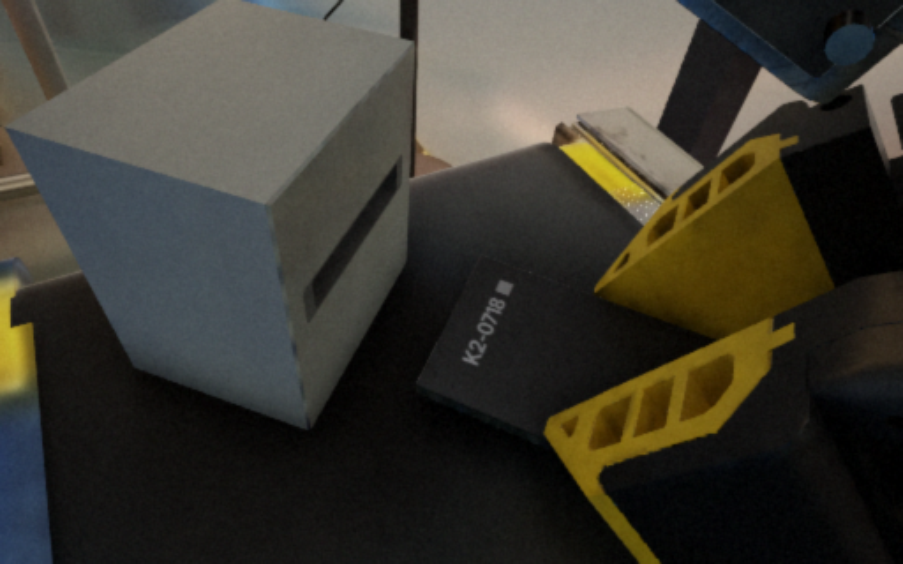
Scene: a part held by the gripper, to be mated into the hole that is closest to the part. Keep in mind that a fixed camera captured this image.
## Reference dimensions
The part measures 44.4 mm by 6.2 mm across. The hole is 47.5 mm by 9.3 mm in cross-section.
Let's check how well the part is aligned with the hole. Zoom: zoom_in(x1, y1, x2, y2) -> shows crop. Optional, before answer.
zoom_in(280, 70, 700, 490)
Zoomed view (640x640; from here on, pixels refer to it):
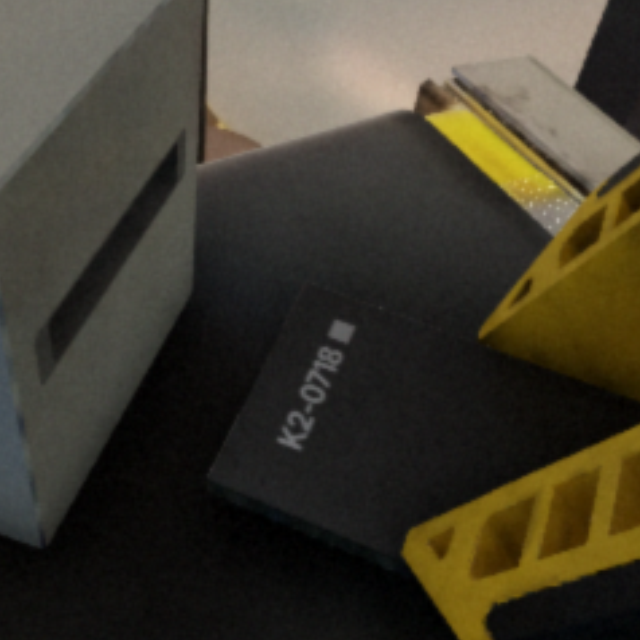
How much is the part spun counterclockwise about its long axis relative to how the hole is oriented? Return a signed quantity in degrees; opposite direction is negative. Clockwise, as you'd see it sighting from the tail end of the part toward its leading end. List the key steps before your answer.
Across its leading end, its midline runs from [205, 485] to [305, 288]
Matched to the hole, that would run from [205, 472] to [303, 303]
So it's rolled about 13° counterclockwise
Final answer: 13
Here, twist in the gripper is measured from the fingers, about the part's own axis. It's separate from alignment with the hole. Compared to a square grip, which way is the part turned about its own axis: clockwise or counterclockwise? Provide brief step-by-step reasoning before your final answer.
Across its leading end, its midline runs from [205, 485] to [305, 288]
Square in the fingers, that would run from [205, 471] to [303, 304]
So it's rolled about 13° counterclockwise
Final answer: counterclockwise
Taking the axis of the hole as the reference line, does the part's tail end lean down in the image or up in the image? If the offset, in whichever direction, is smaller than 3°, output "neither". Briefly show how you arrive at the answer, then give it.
Leading end at [258, 380]
30 mm back along its center line: [414, 441]
If it were straight, that would be at [418, 430]
The difference has a component of 10.9 px down in the image
At about 5.67 px/mm, that's 10.9 / 5.67 = 1.9 mm
Its tail end leans asin(1.9 / 30) = 4° that way, so its leading end points up in the image
Final answer: down
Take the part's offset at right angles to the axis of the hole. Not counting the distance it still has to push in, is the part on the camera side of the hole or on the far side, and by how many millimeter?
On the far side, 23.3 mm.
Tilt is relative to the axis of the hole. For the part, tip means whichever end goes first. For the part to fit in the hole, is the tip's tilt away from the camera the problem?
Yes
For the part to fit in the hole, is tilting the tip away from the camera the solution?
No
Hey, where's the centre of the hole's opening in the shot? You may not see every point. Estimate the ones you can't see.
[121, 243]
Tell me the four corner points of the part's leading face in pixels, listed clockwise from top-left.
[305, 279], [304, 296], [206, 492], [204, 479]
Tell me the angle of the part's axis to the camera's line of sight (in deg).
79°
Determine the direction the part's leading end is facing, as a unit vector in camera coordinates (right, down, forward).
[-0.91, -0.34, 0.22]
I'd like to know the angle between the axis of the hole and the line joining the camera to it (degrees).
71°
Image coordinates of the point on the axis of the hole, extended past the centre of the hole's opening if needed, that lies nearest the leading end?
[265, 286]
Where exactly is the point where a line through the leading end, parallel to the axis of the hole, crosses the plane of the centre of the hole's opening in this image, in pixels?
[134, 341]
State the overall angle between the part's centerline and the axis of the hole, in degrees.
5°
